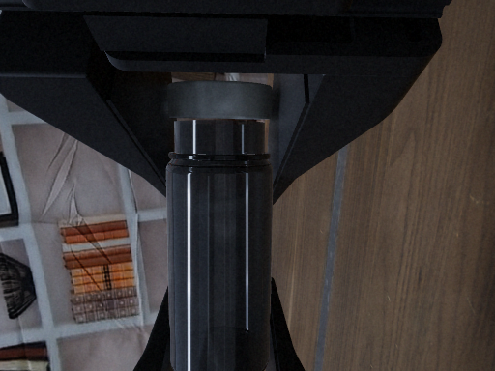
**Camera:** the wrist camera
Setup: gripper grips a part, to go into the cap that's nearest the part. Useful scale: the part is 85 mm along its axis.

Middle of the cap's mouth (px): (220, 118)
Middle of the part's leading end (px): (220, 122)
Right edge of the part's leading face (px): (264, 123)
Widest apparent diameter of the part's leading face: 90 px
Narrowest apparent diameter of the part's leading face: 4 px
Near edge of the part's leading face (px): (220, 120)
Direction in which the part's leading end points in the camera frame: [0.01, -0.99, -0.13]
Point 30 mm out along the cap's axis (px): (220, 202)
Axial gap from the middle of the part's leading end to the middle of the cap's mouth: 1 mm
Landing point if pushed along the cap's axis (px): (220, 118)

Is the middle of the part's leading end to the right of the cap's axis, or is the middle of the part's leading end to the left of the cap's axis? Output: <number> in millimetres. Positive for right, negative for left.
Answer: 0

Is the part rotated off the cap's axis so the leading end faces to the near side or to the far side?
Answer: Far side
